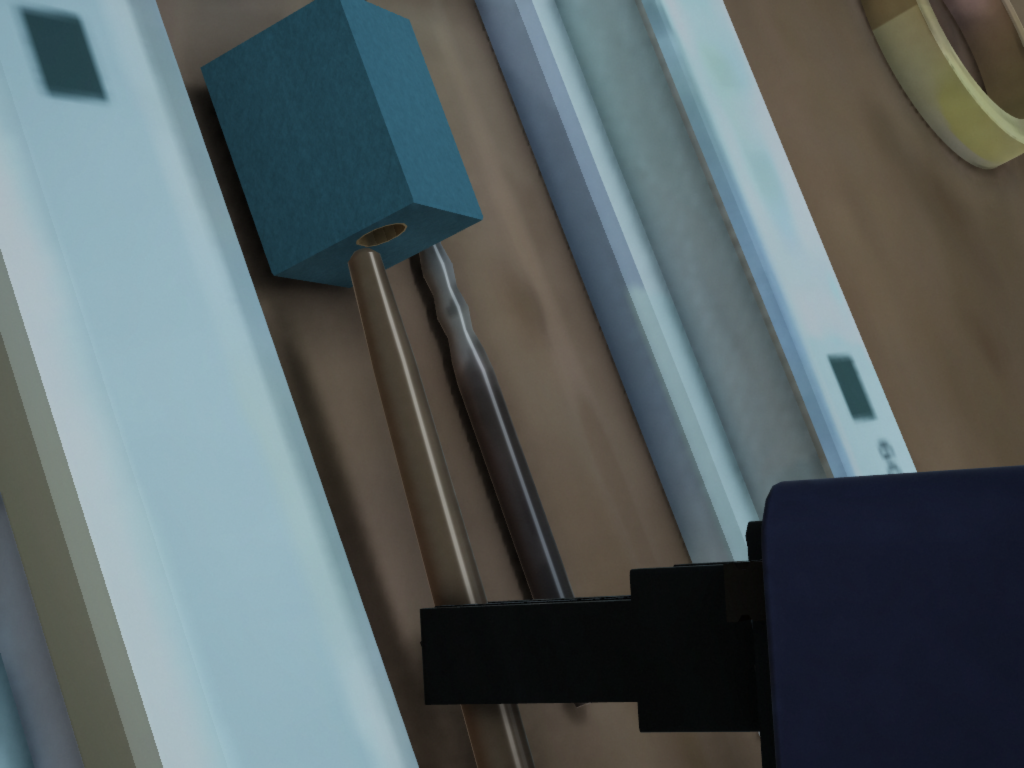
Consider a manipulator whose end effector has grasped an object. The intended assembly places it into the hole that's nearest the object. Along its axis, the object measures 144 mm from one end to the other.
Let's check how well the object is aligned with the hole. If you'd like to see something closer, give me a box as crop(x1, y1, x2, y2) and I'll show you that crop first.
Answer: crop(230, 190, 500, 460)
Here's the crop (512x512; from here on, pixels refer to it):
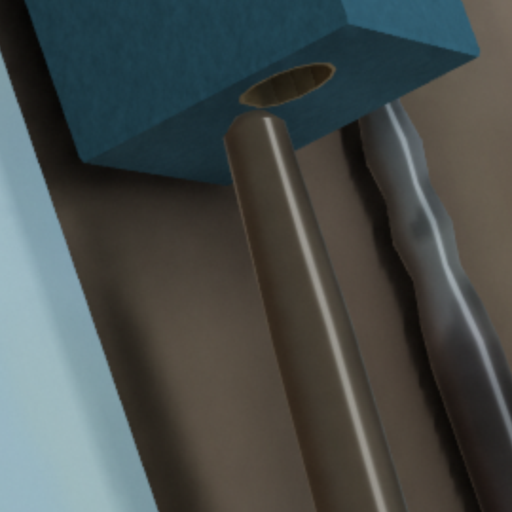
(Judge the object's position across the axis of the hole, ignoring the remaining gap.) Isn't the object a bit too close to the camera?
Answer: Yes
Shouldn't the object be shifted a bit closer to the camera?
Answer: No
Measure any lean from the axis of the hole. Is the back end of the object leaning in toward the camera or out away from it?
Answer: away
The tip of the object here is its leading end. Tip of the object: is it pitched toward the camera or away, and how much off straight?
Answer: Toward, 2°
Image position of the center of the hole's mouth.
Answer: (288, 86)
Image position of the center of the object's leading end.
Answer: (249, 114)
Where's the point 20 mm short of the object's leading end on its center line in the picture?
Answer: (306, 320)
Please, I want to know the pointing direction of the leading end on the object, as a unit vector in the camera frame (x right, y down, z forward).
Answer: [-0.27, -0.95, 0.17]
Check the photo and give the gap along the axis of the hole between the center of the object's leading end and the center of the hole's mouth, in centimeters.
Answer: 0.40 cm
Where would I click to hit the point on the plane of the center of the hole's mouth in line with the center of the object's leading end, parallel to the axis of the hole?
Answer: (235, 75)
